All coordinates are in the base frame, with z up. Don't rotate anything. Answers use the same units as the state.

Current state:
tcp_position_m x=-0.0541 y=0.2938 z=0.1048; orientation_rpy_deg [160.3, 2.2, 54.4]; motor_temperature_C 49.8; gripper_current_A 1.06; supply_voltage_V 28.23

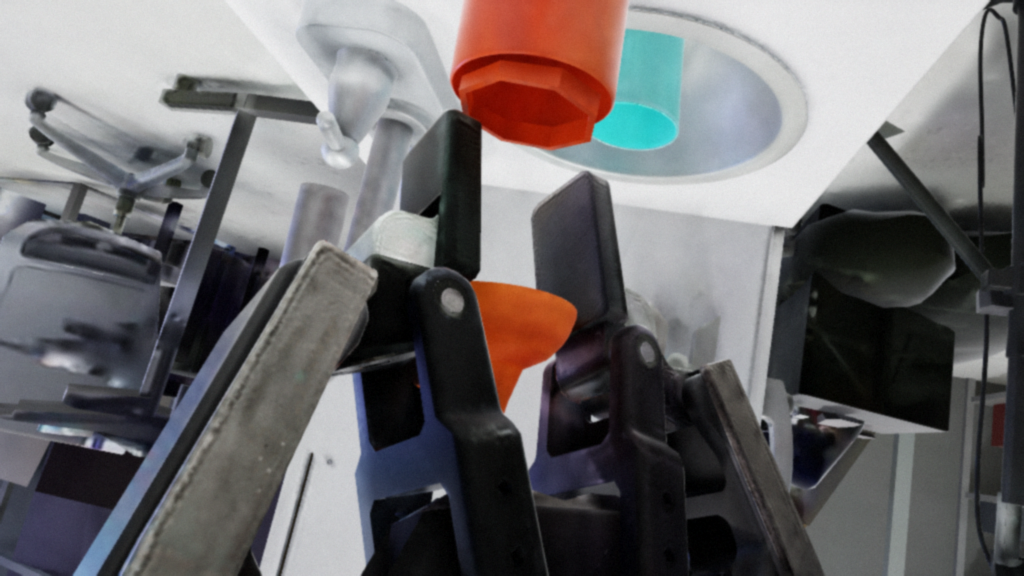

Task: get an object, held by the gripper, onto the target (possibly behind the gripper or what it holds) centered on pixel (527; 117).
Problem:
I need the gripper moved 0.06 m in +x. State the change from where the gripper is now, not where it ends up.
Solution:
x=0.0600 y=0.0000 z=0.0000
